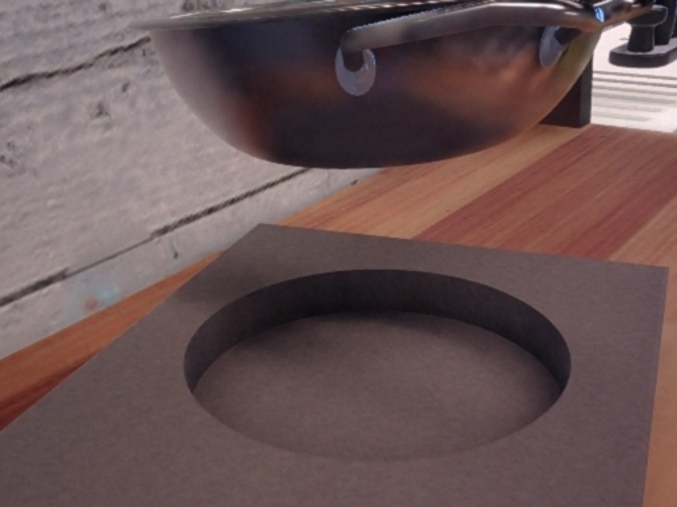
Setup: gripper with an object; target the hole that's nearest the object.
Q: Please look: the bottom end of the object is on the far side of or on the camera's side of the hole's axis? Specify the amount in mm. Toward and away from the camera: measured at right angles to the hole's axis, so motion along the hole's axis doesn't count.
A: far side, 20.0 mm
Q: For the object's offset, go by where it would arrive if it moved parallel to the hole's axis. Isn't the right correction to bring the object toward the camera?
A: Yes
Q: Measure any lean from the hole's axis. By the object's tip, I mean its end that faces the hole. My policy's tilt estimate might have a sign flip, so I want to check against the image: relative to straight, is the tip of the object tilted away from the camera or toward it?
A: The tip is tilted toward the camera.
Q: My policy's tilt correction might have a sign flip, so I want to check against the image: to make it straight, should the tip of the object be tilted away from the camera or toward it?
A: The tip should be tilted away from the camera.
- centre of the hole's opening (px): (372, 346)
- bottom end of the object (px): (380, 148)
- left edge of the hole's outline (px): (186, 347)
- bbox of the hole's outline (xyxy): [183, 269, 569, 460]
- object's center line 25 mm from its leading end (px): (374, 22)
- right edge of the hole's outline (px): (567, 345)
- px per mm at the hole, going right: 4.8
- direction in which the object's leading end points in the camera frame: [0.09, 0.93, 0.36]
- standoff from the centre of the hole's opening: 36.5 mm
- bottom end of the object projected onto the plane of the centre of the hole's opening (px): (381, 303)
